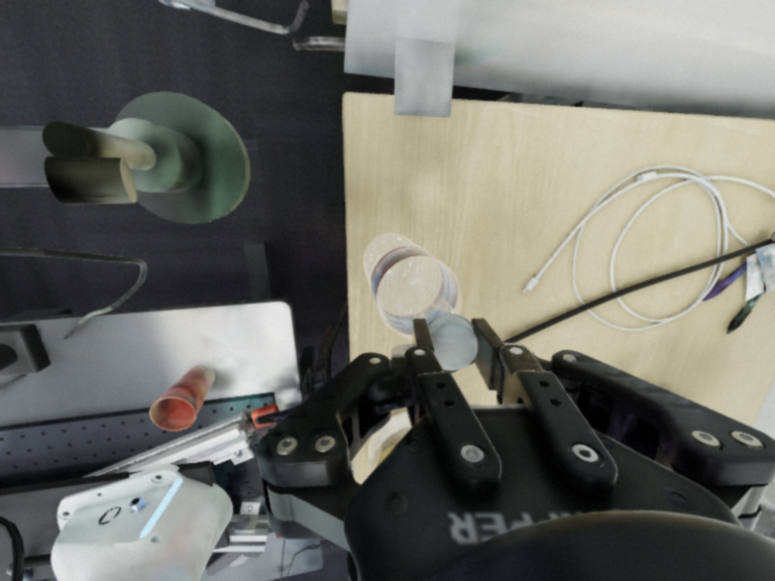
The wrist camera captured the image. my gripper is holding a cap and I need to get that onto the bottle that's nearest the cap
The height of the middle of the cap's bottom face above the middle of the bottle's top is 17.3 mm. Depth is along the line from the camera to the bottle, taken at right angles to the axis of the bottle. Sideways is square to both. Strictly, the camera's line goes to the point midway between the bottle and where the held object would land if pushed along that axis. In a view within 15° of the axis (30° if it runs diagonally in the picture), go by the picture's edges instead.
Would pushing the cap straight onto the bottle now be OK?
Not yet. Tilt the cap's rear end 8 deg to the right and 6 deg away from the viewer, pivoting on its leading end. Then push it straight on.

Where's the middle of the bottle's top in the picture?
(439, 324)

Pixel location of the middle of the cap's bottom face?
(448, 337)

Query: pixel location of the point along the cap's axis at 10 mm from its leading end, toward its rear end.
(451, 346)

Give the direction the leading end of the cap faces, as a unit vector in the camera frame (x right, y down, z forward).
[0.02, -0.30, 0.95]

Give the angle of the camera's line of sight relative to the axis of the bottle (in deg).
31 deg

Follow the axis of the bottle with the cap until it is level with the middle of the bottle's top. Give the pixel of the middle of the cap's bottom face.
(438, 324)
